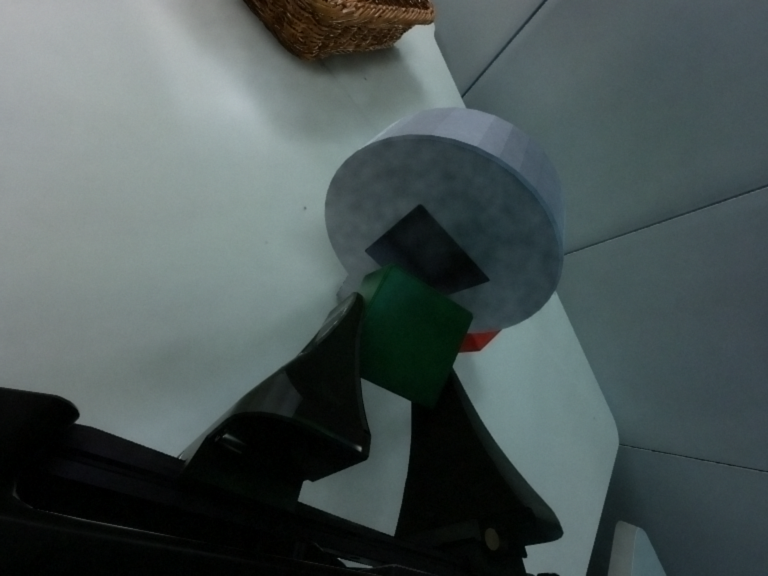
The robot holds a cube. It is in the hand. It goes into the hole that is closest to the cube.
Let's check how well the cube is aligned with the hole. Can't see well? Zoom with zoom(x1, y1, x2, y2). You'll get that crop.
zoom(300, 180, 550, 430)
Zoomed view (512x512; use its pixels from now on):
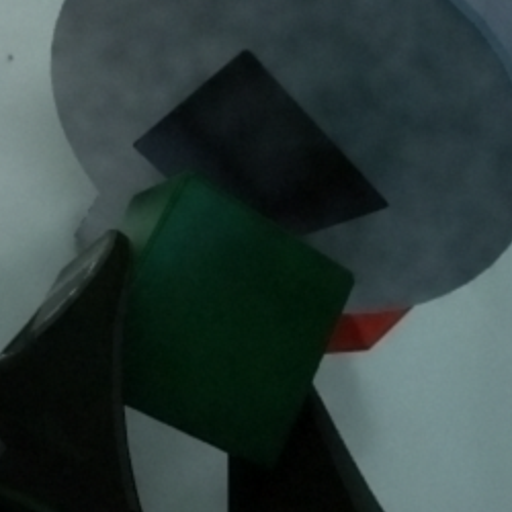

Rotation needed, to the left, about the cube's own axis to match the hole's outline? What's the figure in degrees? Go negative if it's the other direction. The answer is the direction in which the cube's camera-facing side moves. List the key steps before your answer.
Across its leading end, its midline runs from (156, 182) to (301, 271)
Matched to the hole, that would run from (158, 181) to (296, 270)
So it's rolled about 5° to the left
Answer: -5

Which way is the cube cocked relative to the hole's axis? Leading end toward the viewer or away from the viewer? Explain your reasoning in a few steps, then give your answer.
If it were straight, the cube would be seen about 54° from end-on
It's seen about 76° from end-on
Its rear end leans 76 - 54 = 22° away from the viewer, so its leading end points toward the viewer
Answer: toward

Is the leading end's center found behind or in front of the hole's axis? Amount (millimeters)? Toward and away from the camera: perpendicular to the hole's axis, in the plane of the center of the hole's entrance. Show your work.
Leading end at (232, 228), hole at (247, 172)
Gap along the axis ≈ 12.5 mm
Pushed straight in, it lands at (248, 197)
Its miss has a component of 21.6 px away from the viewer
Scale that way ≈ 2.37 px/mm
Offset = 21.6 / 2.37 = 9.1 mm
Answer: 9.1 mm behind

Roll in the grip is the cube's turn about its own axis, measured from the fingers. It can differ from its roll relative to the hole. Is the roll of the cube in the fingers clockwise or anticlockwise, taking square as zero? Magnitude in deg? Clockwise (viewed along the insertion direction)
7° anticlockwise

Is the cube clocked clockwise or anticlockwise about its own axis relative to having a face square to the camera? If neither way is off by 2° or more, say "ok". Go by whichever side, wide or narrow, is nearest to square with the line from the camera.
clockwise

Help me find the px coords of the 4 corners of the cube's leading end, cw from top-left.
(133, 192), (188, 166), (360, 275), (259, 268)

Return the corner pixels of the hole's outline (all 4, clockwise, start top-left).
(131, 145), (246, 47), (391, 206), (247, 254)

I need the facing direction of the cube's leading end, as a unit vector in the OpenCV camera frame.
[0.46, -0.87, 0.20]
